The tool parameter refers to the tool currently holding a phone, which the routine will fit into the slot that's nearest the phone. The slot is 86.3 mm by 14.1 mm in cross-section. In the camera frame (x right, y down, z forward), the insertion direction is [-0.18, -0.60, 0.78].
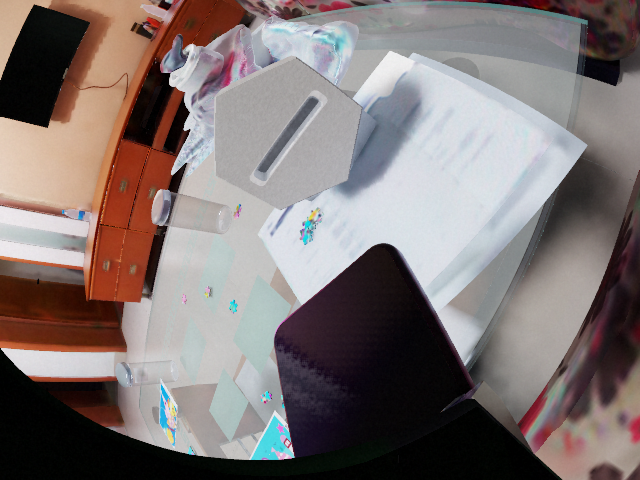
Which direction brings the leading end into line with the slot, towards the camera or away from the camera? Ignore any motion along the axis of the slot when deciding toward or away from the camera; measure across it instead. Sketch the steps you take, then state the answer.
Leading end at (327, 289), slot at (286, 139)
Gap along the axis ≈ 141.1 mm
Pushed straight in, it lands at (295, 170)
Its miss has a component of 32.3 px away from the camera
Scale that way ≈ 1.07 px/mm
Offset = 32.3 / 1.07 = 30.2 mm
Answer: Towards
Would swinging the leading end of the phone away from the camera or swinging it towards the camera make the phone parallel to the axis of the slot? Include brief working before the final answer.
If it were straight, the phone would be seen about 48° from end-on
It's seen about 52° from end-on
Its back end leans 52 - 48 = 4° away from the camera, so its leading end points towards the camera
Answer: Away
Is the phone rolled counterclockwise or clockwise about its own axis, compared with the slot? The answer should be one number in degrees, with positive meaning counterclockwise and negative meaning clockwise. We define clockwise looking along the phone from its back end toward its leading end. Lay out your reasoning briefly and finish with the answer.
Across its leading end, its midline runs from (282, 325) to (381, 243)
Matched to the slot, that would run from (287, 326) to (376, 241)
So it's rolled about 5° clockwise
Answer: -5
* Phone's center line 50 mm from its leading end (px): (356, 383)
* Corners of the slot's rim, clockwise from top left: (311, 93), (324, 103), (265, 182), (251, 175)
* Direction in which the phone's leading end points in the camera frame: [-0.22, -0.64, 0.73]
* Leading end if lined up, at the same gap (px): (312, 243)
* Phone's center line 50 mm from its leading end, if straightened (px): (352, 381)
